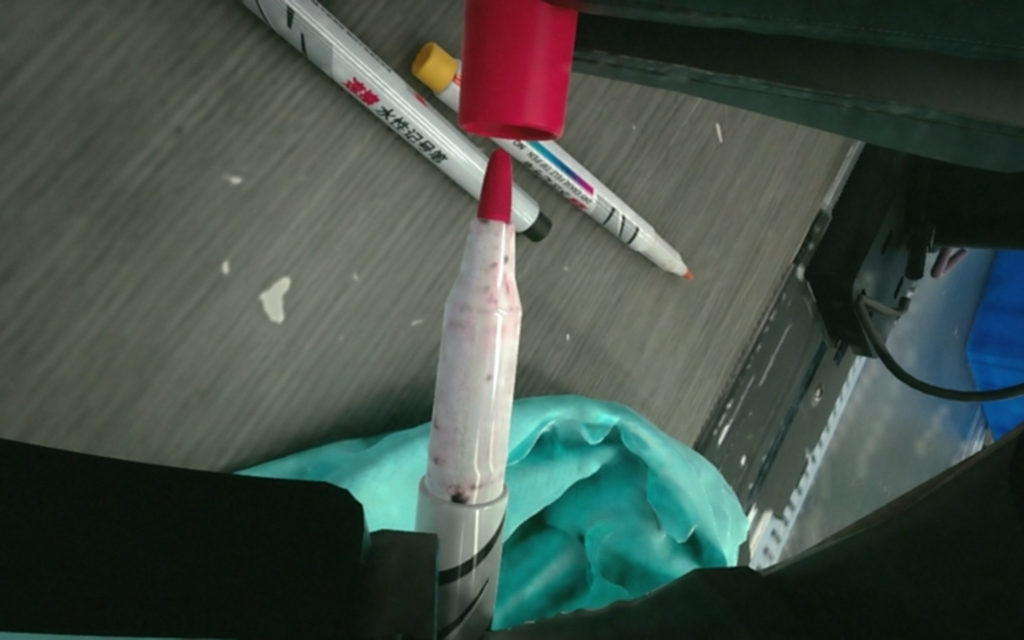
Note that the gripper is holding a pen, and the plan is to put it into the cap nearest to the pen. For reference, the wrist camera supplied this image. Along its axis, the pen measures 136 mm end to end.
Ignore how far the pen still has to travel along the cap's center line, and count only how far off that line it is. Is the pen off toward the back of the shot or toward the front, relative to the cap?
Toward the front
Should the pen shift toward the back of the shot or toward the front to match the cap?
Toward the back
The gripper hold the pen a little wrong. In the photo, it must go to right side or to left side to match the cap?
Right side
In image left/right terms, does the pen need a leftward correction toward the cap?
No
